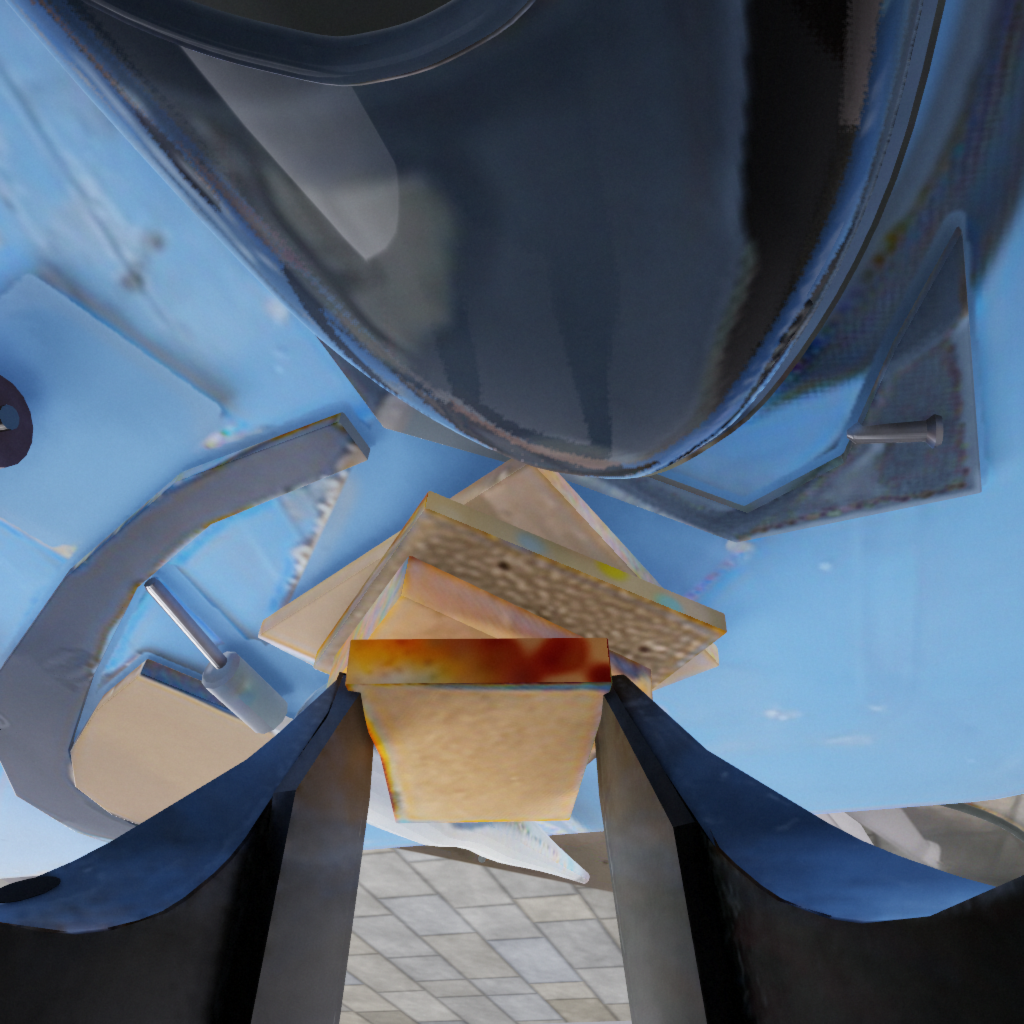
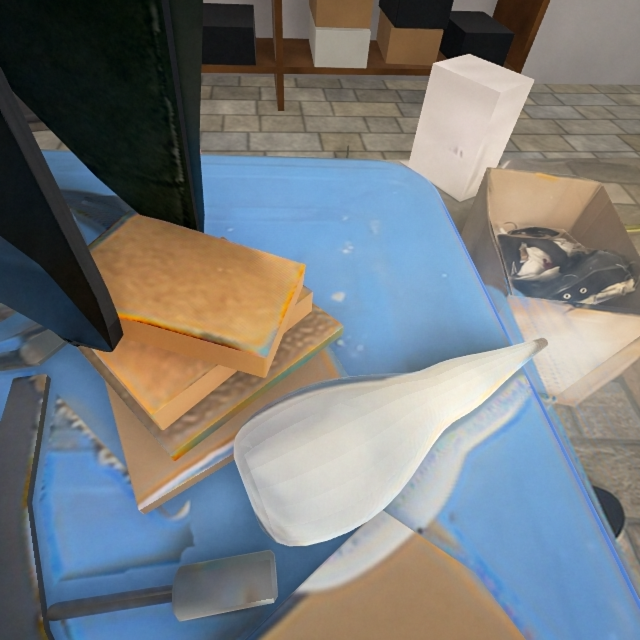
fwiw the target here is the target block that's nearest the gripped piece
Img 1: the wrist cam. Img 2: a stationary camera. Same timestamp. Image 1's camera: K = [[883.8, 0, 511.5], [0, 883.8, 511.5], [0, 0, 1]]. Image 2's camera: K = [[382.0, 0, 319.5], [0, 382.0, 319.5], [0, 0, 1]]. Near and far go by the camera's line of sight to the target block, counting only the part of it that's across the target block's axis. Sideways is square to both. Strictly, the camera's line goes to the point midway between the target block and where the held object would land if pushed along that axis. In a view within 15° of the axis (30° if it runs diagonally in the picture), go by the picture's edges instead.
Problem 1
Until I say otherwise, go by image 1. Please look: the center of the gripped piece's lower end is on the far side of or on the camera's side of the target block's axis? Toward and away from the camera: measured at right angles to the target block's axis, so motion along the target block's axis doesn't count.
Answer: camera's side

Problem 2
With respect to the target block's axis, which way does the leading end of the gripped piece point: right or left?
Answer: left

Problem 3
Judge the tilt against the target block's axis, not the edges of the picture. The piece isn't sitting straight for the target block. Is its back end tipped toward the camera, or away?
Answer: Away
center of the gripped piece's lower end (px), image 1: (481, 721)
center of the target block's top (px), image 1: (493, 700)
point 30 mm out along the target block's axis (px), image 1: (477, 862)
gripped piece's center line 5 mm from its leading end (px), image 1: (481, 747)
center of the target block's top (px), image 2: (203, 309)
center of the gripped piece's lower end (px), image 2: (188, 298)
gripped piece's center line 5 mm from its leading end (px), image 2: (186, 284)
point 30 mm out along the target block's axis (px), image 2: (176, 220)
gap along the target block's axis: 5.7 mm
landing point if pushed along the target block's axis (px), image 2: (192, 312)
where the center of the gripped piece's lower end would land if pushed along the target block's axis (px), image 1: (484, 693)
